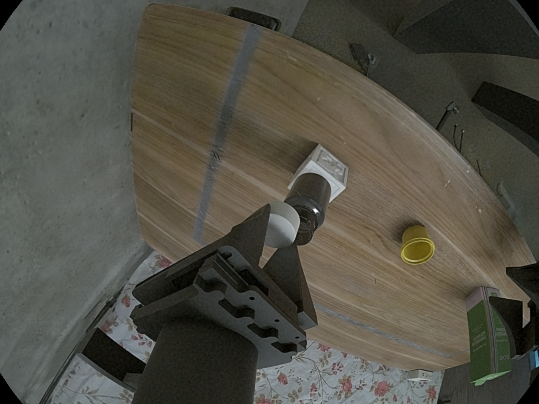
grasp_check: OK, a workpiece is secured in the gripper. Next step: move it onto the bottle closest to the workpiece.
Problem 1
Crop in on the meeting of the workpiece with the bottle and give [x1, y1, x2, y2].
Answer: [230, 150, 350, 270]
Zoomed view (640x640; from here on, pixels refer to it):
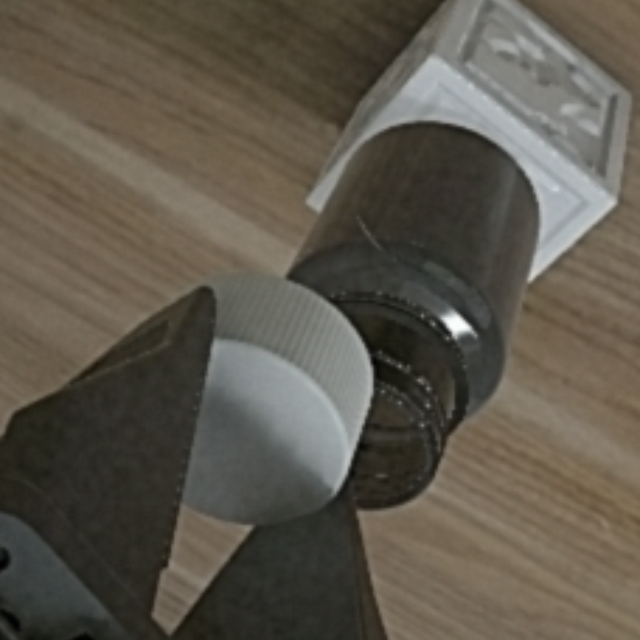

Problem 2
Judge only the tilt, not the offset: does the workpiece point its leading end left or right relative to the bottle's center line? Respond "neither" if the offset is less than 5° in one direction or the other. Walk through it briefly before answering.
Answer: Leading end at x=261, y=367
10 mm back along its center line: x=244, y=405
If it were straight, that would be at x=240, y=408
The difference has a component of 2.8 px right
At about 6.34 px/mm, that's 2.8 / 6.34 = 0.4 mm
Its back end leans asin(0.4 / 10) = 2° that way, so its leading end points left
So: neither

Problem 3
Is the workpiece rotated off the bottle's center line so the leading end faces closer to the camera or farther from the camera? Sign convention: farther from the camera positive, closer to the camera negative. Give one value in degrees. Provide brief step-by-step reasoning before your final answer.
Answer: Leading end at x=261, y=367
10 mm back along its center line: x=244, y=405
If it were straight, that would be at x=240, y=408
The difference has a component of 3.8 px closer to the camera
At about 4.29 px/mm, that's 3.8 / 4.29 = 0.9 mm
Its back end leans asin(0.9 / 10) = 5° that way, so its leading end points farther from the camera
So: 5

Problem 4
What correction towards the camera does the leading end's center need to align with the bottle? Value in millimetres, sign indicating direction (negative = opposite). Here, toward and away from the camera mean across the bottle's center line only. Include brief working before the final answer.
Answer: Leading end at x=261, y=367, bottle at x=344, y=447
Gap along the axis ≈ 4.2 mm
Pushed straight on, it lands at x=269, y=352
Its miss has a component of 55.1 px closer to the camera
Scale that way ≈ 4.1 px/mm
Offset = 55.1 / 4.1 = 13.4 mm
So: -13.4
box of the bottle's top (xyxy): [254, 374, 436, 513]
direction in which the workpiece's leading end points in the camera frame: [0.30, -0.53, 0.79]
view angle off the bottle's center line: 47°
